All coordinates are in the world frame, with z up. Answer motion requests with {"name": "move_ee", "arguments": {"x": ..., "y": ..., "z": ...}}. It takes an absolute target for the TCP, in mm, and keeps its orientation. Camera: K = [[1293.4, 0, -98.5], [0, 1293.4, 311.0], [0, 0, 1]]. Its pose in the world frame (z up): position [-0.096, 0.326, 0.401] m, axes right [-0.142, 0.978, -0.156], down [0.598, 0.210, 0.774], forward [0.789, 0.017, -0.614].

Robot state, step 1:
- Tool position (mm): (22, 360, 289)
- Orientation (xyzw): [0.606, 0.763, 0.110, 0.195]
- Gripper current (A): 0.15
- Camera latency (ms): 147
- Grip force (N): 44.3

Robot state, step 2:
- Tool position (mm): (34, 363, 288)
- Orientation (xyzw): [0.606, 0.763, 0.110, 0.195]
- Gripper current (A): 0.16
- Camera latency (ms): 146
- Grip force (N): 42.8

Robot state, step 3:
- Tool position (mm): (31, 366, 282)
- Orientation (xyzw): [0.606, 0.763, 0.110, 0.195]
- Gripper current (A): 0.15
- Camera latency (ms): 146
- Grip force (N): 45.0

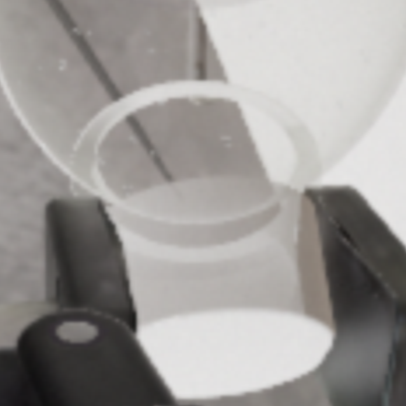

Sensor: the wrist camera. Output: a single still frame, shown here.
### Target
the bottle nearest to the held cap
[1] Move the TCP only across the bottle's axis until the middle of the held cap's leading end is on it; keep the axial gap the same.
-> {"name": "move_ee", "arguments": {"x": 31, "y": 365, "z": 282}}
